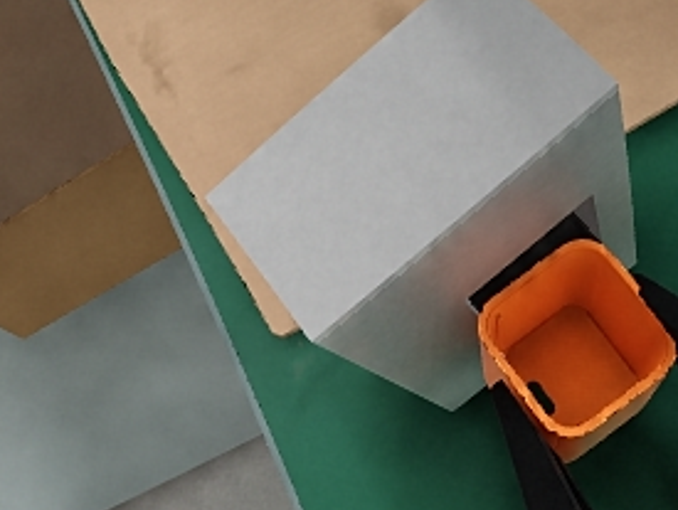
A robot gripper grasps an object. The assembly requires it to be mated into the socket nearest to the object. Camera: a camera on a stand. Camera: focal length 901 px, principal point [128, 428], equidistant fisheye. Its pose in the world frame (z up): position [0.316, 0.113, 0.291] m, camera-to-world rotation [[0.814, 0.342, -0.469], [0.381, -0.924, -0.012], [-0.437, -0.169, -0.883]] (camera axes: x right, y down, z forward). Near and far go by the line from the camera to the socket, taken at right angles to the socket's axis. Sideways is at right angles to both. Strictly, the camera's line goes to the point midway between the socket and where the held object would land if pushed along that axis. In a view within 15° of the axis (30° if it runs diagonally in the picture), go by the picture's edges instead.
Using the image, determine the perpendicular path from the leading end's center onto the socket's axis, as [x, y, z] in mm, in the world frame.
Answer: [3.3, 5.0, 2.8]
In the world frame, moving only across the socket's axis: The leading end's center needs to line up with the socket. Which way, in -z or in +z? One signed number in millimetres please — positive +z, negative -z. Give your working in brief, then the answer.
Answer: Move right ≈ 6.4 mm, along [0.54, 0.82, 0.19]
Move away from the camera ≈ -1.6 mm, along [0.10, 0.16, -0.98]
z: 6.4 × 0.19 + -1.6 × -0.98 = 2.8 mm
Final answer: +2.8
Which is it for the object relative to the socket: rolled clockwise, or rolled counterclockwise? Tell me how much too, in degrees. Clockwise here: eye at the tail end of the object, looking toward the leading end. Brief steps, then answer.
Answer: Across its leading end, its midline runs from [478, 335] to [572, 265]
Matched to the socket, that would run from [479, 338] to [572, 261]
So it's rolled about 11° clockwise
Final answer: 11 deg clockwise
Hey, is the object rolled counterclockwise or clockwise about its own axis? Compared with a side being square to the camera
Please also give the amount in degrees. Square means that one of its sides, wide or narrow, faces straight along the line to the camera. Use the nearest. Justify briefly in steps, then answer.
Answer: Across its leading end, its midline runs from [478, 335] to [572, 265]
Square to the camera, that would run from [479, 338] to [571, 261]
So it's rolled about 13° clockwise
Final answer: 13 deg clockwise
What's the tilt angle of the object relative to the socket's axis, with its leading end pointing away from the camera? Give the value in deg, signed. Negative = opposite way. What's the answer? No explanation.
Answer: 0
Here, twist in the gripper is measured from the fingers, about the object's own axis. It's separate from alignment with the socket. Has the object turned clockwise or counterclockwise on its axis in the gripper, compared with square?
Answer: Clockwise
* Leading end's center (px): [525, 300]
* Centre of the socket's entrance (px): [540, 271]
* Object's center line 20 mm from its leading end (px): [583, 374]
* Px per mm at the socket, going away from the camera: 1.3
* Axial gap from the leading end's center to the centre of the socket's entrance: 2.3 mm
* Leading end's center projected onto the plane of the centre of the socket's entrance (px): [519, 291]
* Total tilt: 0 deg
